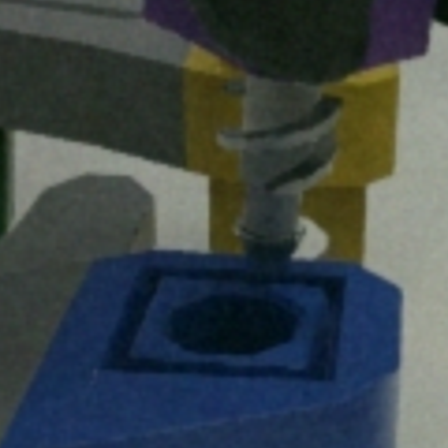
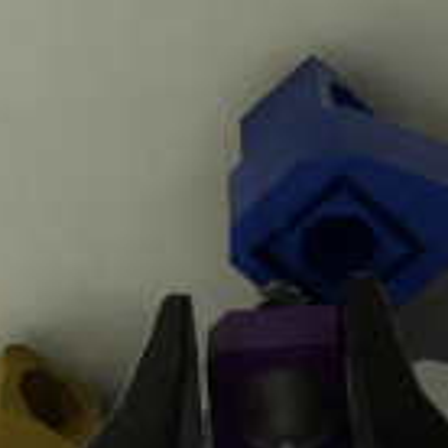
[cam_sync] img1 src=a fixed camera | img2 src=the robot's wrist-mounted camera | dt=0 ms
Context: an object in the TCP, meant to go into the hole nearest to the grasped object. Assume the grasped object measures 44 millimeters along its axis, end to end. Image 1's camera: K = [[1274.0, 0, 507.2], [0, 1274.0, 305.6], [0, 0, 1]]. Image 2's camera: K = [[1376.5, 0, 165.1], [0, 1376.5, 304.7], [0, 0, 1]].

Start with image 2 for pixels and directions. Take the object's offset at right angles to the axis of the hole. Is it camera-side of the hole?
No.
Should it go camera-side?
Yes.
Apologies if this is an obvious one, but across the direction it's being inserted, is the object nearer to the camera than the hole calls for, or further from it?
further
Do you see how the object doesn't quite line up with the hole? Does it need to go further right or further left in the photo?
It needs to go further right.
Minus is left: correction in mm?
10.2 mm
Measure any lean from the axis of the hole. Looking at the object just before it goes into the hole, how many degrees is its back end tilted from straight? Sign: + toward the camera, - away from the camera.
+5°
